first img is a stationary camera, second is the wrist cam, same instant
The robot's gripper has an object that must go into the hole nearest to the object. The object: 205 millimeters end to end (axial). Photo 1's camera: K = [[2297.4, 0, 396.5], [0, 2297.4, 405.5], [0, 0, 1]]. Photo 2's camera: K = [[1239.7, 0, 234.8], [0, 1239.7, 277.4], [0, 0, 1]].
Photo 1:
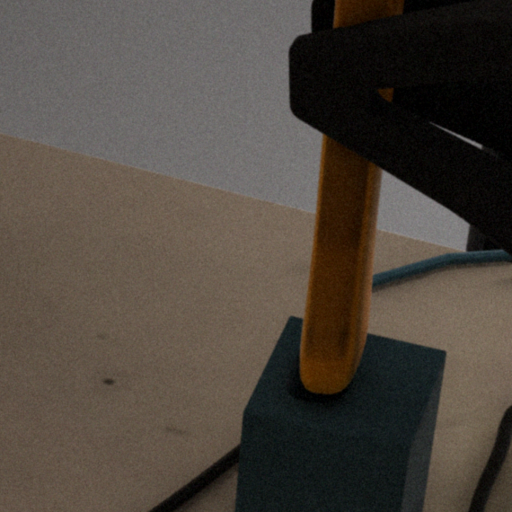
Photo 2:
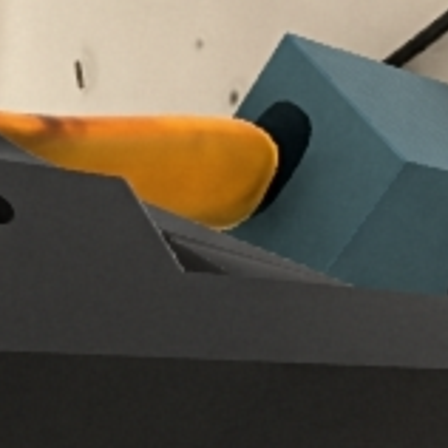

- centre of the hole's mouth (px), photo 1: (322, 372)
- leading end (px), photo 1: (328, 377)
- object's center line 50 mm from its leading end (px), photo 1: (352, 169)
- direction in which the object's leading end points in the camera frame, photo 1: [-0.10, 0.73, 0.67]
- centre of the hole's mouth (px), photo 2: (266, 159)
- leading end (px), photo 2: (257, 178)
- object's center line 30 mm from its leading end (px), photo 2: (96, 166)
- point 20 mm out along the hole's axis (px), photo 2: (168, 138)
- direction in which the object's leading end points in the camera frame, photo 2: [0.75, 0.00, 0.67]
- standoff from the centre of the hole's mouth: 1.3 mm
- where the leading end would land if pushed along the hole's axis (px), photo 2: (263, 179)
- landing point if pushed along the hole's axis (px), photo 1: (328, 382)

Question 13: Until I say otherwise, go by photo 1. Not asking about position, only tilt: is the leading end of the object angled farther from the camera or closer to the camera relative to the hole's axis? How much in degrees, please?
farther, 5°

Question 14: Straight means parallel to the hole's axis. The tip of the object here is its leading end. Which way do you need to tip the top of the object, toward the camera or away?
away

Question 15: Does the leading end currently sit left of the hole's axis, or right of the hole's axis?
right

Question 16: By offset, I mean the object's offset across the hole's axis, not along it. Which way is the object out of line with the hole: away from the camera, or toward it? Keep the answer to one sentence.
It is out of line toward the camera.

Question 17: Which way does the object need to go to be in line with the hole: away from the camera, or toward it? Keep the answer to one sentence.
It needs to go away from the camera.
